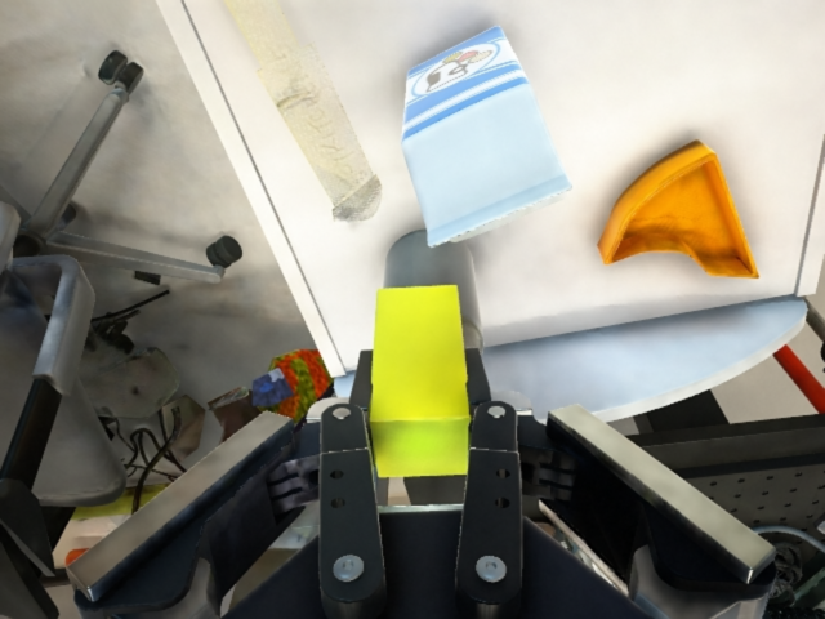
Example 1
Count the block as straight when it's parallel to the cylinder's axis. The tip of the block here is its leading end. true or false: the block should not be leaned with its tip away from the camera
false

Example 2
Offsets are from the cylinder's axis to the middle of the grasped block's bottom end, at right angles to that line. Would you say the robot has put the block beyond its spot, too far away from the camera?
No

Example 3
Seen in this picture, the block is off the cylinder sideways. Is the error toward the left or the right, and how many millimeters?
Toward the left, 4.4 mm

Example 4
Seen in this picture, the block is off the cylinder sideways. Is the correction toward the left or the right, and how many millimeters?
Toward the right, 4.4 mm

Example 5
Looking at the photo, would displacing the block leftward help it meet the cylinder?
No
